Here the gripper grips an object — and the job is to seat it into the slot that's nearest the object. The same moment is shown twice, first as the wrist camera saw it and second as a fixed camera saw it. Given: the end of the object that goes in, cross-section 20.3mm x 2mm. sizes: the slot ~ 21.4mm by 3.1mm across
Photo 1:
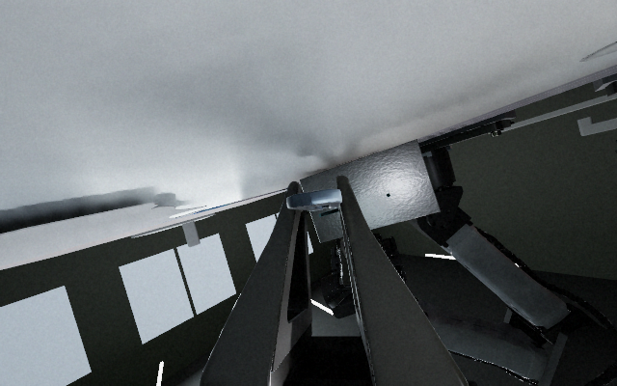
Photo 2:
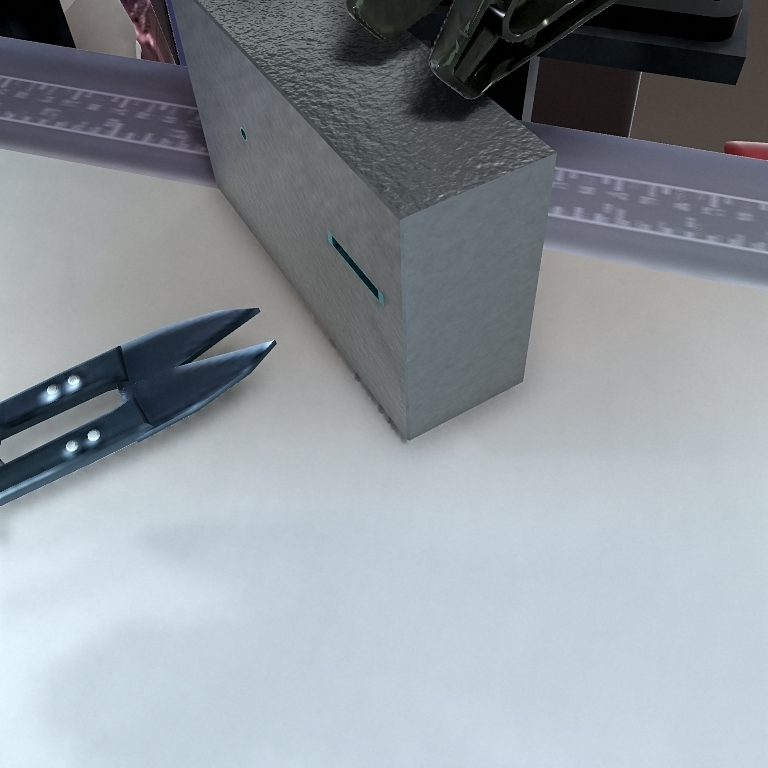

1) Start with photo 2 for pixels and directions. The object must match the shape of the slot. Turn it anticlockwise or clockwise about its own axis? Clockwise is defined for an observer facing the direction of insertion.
Anticlockwise
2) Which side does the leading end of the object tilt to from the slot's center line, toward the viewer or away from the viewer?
Toward
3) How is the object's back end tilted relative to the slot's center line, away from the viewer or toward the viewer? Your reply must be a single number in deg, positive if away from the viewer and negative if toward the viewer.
10
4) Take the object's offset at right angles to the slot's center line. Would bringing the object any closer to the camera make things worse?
No
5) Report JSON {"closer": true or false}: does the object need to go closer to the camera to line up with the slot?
{"closer": true}
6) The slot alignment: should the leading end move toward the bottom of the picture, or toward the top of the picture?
Up
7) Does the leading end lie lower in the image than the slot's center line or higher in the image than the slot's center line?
Lower
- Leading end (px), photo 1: (327, 207)
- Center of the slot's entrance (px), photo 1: (330, 212)
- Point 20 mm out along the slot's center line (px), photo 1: (328, 215)
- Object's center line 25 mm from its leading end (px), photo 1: (326, 206)
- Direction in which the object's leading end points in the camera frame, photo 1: [0.15, 0.10, 0.98]
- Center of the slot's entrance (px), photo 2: (354, 266)
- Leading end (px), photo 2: (267, 325)
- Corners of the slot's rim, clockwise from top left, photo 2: (331, 235), (378, 290), (378, 300), (332, 245)
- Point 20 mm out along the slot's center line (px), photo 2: (275, 301)
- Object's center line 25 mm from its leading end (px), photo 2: (167, 374)
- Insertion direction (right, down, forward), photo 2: [0.86, -0.42, 0.29]
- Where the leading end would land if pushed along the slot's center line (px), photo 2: (352, 287)
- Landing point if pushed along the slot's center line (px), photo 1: (329, 204)
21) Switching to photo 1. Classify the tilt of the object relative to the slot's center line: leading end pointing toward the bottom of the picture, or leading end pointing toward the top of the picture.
Down
